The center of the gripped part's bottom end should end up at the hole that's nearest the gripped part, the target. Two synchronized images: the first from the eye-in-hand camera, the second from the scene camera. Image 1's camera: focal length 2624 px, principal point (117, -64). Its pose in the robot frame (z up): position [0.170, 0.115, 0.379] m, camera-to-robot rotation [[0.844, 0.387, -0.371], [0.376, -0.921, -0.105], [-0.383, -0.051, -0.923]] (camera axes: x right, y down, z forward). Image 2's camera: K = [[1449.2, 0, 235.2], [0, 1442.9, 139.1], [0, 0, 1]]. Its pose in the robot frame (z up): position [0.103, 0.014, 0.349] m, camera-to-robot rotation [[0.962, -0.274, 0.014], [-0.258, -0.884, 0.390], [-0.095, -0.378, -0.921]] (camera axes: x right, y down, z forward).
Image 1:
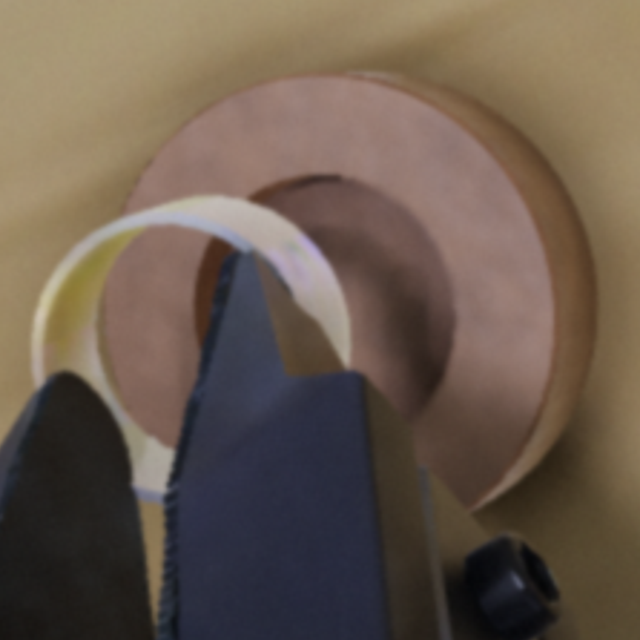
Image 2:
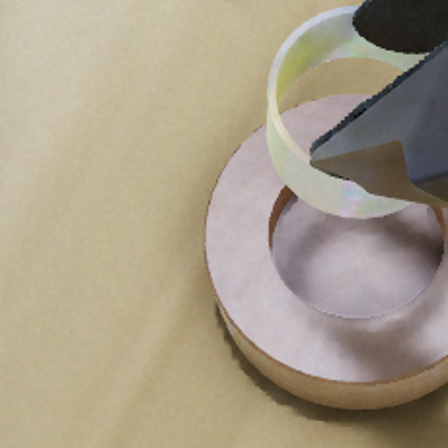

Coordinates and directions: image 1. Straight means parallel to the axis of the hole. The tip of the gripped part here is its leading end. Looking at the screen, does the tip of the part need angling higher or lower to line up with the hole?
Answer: Lower
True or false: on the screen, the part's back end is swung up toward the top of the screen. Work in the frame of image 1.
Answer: False
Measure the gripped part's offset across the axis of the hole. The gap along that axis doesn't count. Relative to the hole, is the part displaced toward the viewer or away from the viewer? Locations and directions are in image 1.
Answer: Toward the viewer
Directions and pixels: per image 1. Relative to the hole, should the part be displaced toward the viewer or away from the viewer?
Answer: Away from the viewer
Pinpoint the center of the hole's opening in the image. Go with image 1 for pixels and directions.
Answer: (321, 311)
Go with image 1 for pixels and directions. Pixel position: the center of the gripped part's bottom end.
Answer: (215, 334)
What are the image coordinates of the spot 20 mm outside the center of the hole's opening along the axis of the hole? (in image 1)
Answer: (237, 333)
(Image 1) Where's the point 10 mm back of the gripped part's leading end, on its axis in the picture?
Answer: (172, 356)
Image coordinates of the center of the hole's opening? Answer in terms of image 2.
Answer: (356, 232)
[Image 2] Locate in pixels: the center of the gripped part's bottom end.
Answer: (357, 132)
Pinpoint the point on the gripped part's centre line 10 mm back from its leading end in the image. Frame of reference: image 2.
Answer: (364, 95)
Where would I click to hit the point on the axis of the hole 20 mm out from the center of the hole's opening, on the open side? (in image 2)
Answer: (353, 175)
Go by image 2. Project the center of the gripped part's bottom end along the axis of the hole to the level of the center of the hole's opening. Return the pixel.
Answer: (361, 220)
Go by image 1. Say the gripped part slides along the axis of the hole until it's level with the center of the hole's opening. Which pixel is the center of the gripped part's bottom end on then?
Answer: (340, 302)
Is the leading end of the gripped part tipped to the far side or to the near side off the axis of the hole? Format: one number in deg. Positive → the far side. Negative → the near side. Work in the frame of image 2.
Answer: 0
